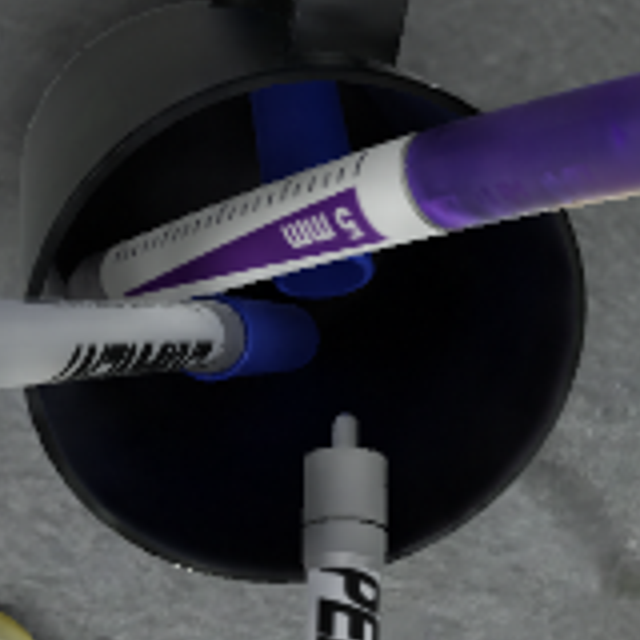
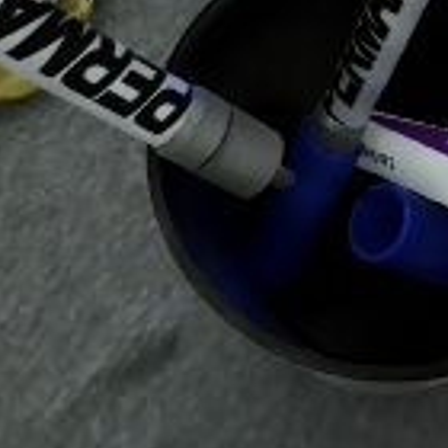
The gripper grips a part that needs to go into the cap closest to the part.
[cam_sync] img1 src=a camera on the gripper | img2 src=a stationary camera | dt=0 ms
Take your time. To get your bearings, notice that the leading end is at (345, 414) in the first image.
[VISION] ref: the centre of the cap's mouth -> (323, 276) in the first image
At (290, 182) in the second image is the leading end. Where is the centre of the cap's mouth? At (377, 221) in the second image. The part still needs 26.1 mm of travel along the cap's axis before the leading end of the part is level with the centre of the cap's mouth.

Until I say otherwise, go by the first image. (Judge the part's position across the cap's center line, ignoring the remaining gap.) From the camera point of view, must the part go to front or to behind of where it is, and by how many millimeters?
To behind, 1.6 mm

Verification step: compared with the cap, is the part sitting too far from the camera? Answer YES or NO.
NO

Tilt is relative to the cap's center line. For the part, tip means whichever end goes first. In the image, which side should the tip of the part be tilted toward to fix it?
Left

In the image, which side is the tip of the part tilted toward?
Right
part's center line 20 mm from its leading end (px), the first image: (344, 533)
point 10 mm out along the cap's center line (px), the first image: (331, 329)
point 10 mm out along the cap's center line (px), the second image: (344, 208)
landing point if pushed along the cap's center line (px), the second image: (383, 219)
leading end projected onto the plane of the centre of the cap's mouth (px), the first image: (325, 272)
